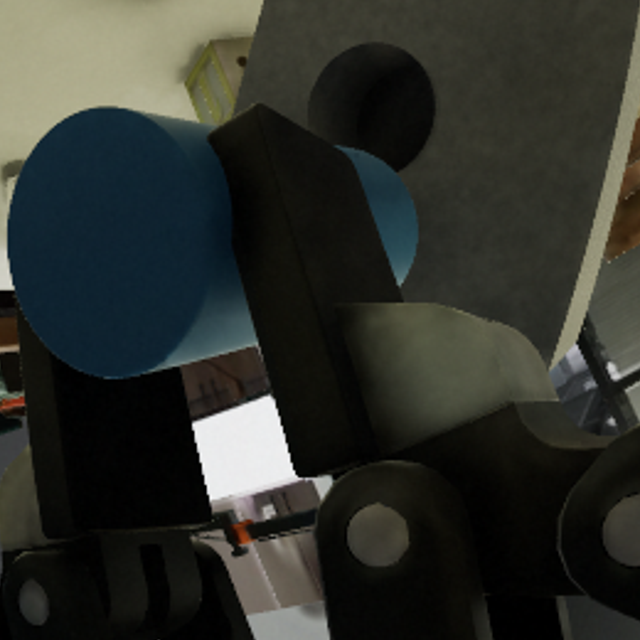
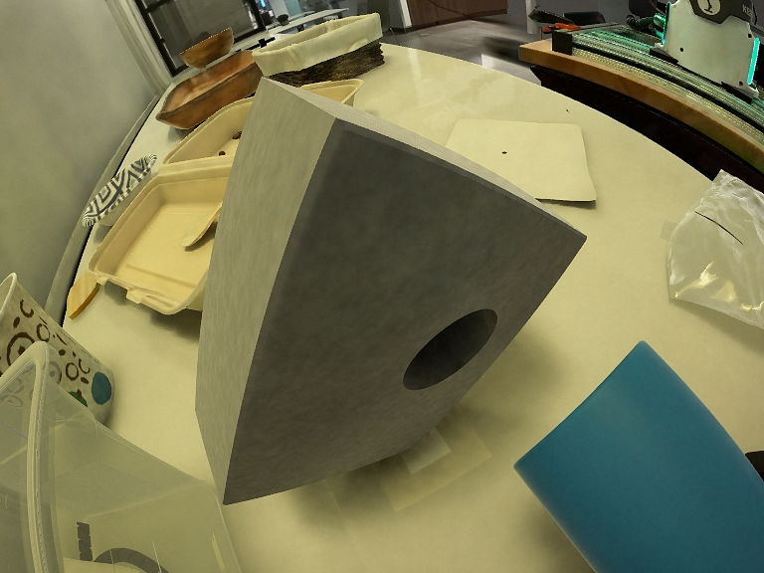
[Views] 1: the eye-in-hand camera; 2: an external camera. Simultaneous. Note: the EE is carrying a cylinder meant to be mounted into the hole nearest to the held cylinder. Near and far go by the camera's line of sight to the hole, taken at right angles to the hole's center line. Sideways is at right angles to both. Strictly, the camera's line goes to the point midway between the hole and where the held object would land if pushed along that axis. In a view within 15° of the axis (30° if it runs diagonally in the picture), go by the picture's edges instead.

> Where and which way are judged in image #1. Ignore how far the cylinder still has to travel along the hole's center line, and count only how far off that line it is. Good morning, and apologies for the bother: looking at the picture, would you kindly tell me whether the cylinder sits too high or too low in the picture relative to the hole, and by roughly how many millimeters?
Too low, by 23.6 mm

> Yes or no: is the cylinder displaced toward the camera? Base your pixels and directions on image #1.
Yes

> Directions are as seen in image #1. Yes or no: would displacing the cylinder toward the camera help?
No
